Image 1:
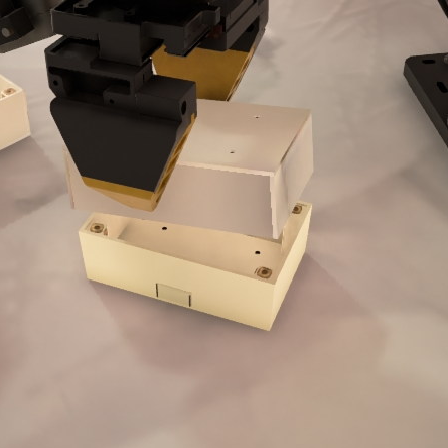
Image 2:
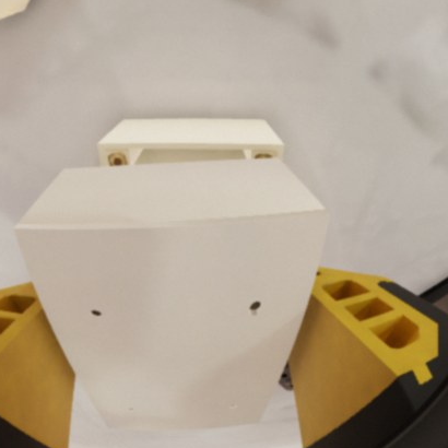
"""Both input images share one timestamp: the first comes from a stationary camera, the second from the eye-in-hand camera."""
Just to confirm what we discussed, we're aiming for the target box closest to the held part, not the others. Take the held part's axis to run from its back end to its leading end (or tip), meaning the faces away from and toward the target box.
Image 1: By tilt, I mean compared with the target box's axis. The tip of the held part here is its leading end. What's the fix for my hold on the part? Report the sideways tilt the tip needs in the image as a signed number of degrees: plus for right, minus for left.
-4°
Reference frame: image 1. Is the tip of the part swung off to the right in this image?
Yes.
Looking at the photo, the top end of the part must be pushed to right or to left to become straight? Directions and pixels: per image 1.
right
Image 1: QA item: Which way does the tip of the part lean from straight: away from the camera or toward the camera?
The tip leans 8° toward the camera.
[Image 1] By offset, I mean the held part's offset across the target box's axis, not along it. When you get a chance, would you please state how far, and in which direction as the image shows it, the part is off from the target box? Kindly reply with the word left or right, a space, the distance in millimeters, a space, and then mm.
left 1.2 mm
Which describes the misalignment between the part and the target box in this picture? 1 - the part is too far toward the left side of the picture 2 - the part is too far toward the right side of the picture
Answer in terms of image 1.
1
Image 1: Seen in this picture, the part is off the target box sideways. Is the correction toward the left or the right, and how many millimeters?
Toward the right, 1.2 mm
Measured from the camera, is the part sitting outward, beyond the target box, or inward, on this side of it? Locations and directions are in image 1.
Inward
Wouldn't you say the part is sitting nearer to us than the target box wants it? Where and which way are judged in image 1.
Yes
